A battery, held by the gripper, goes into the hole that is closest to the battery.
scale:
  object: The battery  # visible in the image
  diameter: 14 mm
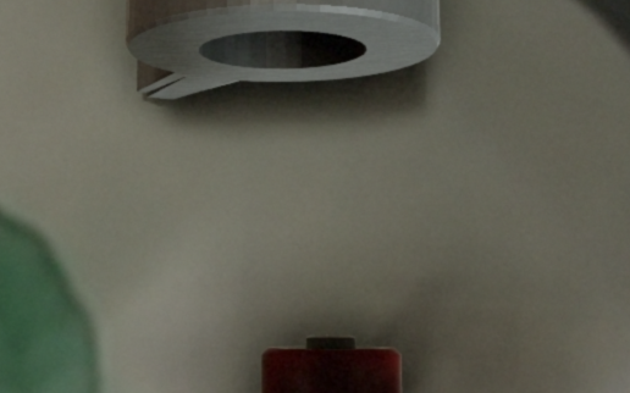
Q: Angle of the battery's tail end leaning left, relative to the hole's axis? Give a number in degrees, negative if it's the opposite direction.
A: 0
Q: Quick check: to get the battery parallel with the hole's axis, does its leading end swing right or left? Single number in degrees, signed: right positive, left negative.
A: 0
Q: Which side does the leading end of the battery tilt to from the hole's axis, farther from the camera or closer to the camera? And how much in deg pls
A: 0°
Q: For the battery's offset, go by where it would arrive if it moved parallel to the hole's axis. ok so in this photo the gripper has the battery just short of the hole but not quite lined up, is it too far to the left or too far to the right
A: too far to the right
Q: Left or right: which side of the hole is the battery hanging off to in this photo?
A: right
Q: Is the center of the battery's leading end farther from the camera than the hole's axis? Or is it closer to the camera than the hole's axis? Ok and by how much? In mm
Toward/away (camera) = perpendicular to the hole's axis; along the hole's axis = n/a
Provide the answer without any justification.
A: 1.7 mm closer
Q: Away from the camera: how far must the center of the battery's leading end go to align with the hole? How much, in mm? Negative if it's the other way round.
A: 1.7
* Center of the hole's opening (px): (282, 51)
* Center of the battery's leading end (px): (330, 335)
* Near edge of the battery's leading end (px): (332, 336)
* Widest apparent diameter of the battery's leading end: 132 px
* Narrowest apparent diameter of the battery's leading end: 3 px
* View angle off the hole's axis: 77°
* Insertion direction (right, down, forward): [0.00, -0.98, 0.18]
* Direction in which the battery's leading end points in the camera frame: [0.00, -0.98, 0.18]
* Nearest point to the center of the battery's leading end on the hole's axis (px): (284, 335)
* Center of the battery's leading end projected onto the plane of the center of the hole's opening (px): (326, 46)
